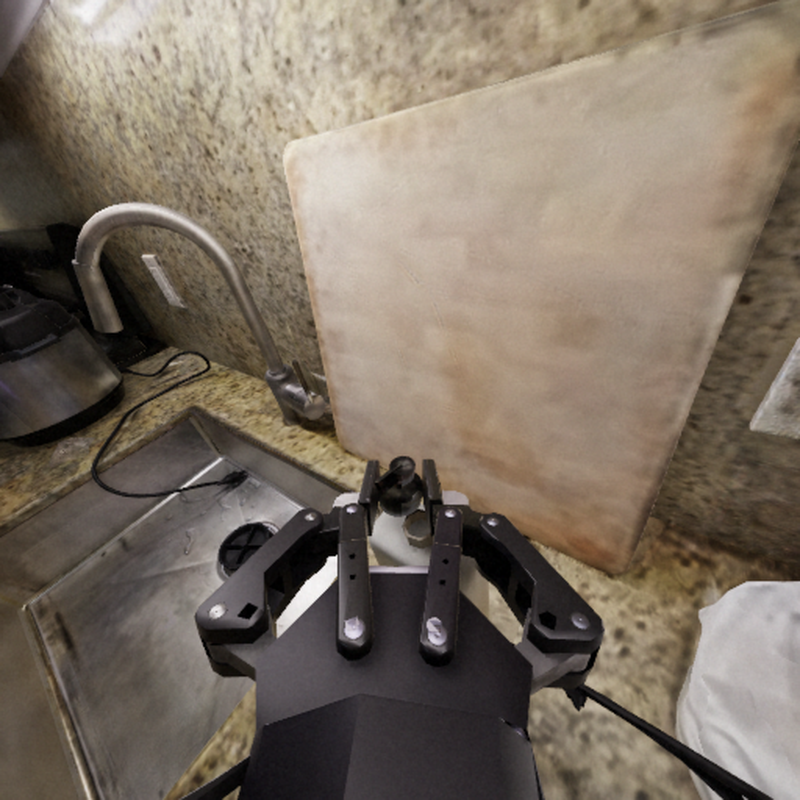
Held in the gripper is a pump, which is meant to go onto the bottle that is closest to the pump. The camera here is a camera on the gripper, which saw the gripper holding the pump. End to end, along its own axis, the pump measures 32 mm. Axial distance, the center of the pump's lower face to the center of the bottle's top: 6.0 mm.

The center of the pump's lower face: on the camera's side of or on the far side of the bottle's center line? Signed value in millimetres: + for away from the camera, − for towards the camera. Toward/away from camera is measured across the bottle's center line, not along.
+15.2

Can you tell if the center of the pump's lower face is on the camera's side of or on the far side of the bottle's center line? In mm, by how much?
Far side, 15.2 mm

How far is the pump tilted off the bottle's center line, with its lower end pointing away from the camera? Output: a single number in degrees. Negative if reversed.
+3

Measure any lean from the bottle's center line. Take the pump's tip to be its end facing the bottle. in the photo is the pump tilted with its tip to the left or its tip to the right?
left

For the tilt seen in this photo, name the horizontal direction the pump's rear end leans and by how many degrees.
Right, 11°
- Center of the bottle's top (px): (419, 524)
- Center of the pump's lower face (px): (400, 499)
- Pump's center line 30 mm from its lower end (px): (402, 465)
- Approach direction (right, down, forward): [0.17, 0.79, 0.60]
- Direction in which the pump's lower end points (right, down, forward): [-0.03, 0.79, 0.61]
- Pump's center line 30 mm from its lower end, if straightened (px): (391, 465)
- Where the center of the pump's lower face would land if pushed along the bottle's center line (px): (402, 505)
